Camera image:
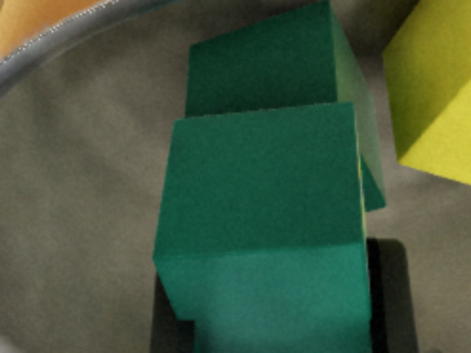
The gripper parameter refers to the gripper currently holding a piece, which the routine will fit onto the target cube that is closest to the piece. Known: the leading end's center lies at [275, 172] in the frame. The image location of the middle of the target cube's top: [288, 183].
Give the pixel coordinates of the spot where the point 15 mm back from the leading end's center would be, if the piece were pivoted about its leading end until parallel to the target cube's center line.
[276, 244]
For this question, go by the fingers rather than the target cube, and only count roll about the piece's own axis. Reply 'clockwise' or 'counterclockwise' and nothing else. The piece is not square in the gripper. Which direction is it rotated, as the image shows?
counterclockwise
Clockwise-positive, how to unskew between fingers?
+7.3°
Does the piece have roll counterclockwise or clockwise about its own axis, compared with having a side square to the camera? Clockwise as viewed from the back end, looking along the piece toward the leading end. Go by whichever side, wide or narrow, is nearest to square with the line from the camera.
counterclockwise
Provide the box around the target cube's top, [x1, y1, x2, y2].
[178, 109, 388, 243]
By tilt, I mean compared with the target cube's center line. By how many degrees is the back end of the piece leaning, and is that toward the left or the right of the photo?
1.8°, toward the left.
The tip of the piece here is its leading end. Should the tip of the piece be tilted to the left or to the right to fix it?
The tip should be tilted to the left.
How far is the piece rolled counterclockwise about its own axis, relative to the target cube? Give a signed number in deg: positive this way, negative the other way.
-14.0
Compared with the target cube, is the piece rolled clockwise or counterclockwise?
clockwise
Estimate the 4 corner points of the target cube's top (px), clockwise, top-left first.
[178, 156], [338, 109], [388, 208], [247, 243]
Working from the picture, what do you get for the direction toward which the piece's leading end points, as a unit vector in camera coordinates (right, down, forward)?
[0.03, -0.75, 0.67]
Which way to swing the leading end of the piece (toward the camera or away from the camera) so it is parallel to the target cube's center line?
toward
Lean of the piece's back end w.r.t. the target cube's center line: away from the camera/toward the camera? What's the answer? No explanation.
toward
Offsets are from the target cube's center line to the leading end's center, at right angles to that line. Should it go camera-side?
No.
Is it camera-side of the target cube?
Yes.
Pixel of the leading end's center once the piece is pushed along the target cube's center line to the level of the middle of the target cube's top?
[275, 158]
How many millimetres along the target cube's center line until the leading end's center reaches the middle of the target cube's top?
3 mm
